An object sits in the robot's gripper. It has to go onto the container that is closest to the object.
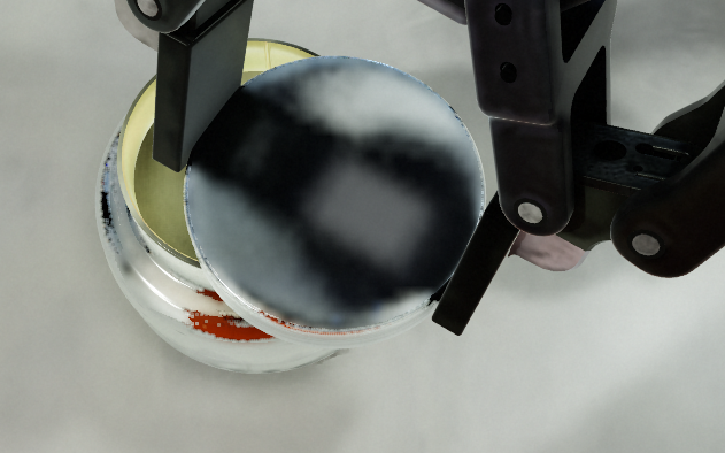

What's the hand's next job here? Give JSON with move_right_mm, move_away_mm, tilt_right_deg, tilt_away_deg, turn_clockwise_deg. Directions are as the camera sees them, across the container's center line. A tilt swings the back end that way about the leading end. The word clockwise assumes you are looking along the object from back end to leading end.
{"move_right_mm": -18.1, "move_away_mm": 15.8, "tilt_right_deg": 0, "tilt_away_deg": -1, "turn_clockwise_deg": 0}

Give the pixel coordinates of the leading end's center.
[336, 207]

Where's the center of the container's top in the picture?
[250, 149]

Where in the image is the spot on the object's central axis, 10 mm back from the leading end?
[337, 190]

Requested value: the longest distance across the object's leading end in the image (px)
288 px

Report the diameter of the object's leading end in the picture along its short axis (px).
267 px

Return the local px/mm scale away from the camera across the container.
4.0

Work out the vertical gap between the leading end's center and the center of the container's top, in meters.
0.0014 m

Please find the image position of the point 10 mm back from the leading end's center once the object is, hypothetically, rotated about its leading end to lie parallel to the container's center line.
[337, 190]
